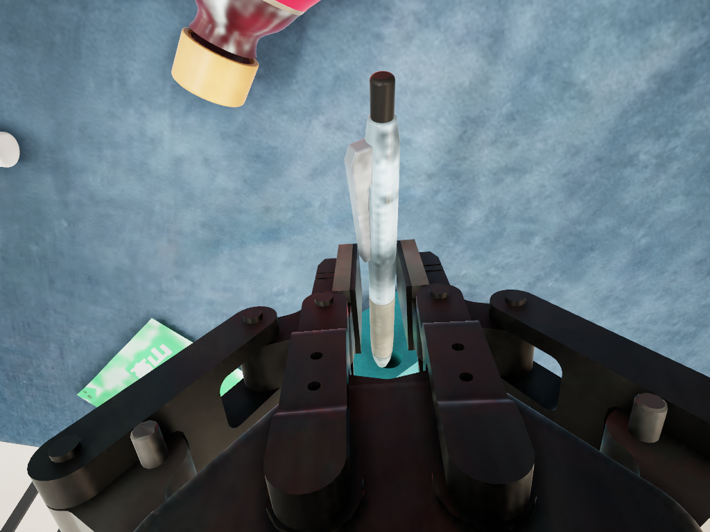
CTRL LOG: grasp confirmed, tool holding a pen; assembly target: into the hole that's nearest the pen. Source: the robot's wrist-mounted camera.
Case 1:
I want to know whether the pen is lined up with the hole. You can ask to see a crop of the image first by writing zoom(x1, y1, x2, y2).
zoom(290, 270, 430, 410)
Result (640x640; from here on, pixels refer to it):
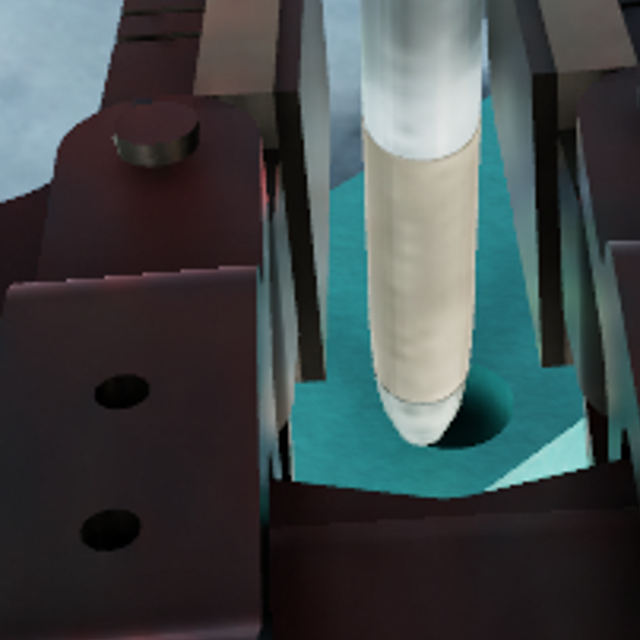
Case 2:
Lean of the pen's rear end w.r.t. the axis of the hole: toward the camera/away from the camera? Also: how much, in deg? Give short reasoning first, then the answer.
If it were straight, the pen would be seen about 45° from end-on
It's seen about 29° from end-on
Its rear end leans 45 - 29 = 16° toward the camera, so its leading end points away from the camera
=> Toward, 16°
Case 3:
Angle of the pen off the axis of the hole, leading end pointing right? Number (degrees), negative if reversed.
-2
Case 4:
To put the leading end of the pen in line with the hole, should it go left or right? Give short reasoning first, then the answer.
Leading end at (421, 427), hole at (452, 404)
Gap along the axis ≈ 1.8 mm
Pushed straight in, it lands at (421, 439)
Its miss has a component of 32.3 px left
Scale that way ≈ 9.31 px/mm
Offset = 32.3 / 9.31 = 3.5 mm
=> Right
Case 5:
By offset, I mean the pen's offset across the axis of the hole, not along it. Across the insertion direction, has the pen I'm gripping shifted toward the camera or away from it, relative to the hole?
It has shifted toward the camera.
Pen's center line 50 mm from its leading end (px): (421, 148)
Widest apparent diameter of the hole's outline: 124 px
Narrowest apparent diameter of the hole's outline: 88 px
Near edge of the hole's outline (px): (455, 449)
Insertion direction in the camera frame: [0.08, 0.84, 0.54]
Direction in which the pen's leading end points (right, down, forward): [0.04, 0.65, 0.76]
